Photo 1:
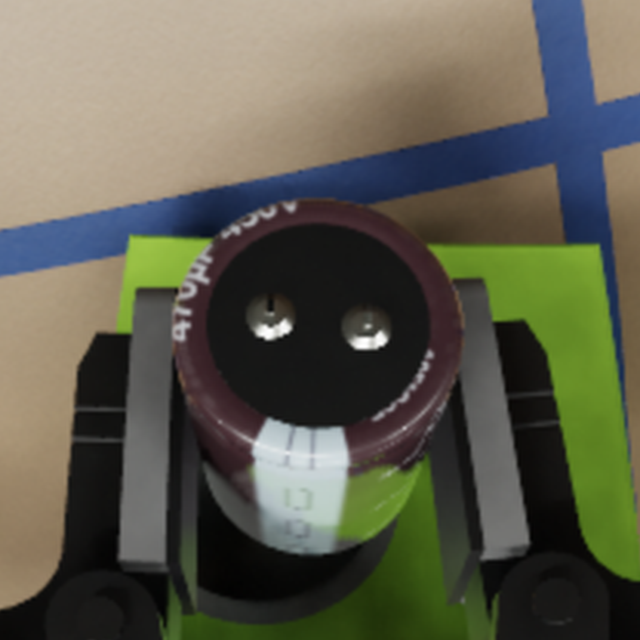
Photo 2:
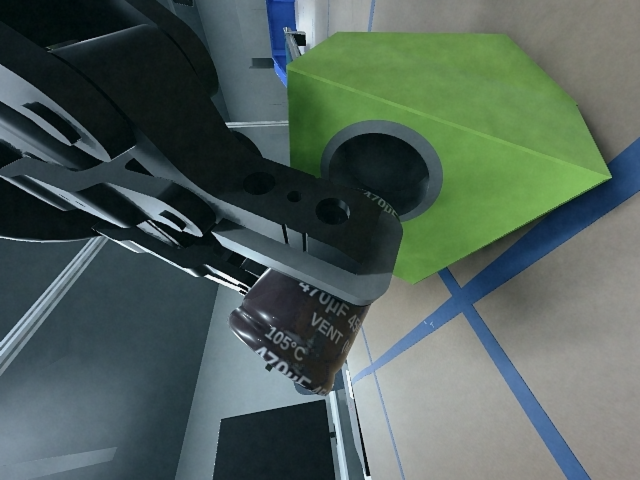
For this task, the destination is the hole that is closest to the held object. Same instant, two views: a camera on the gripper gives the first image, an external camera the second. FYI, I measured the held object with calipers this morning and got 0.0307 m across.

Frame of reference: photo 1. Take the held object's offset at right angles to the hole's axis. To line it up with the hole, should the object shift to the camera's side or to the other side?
the camera's side

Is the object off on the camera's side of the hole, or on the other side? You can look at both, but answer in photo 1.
the other side

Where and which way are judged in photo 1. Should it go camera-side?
Yes.

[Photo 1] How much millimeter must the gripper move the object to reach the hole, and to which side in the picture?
7.9 mm to the left

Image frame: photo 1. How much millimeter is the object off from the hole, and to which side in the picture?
7.9 mm to the right

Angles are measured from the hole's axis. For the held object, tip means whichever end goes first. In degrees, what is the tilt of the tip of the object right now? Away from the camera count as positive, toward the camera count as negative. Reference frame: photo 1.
+7°

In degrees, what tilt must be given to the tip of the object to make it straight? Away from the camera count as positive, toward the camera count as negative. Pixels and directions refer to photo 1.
-7°
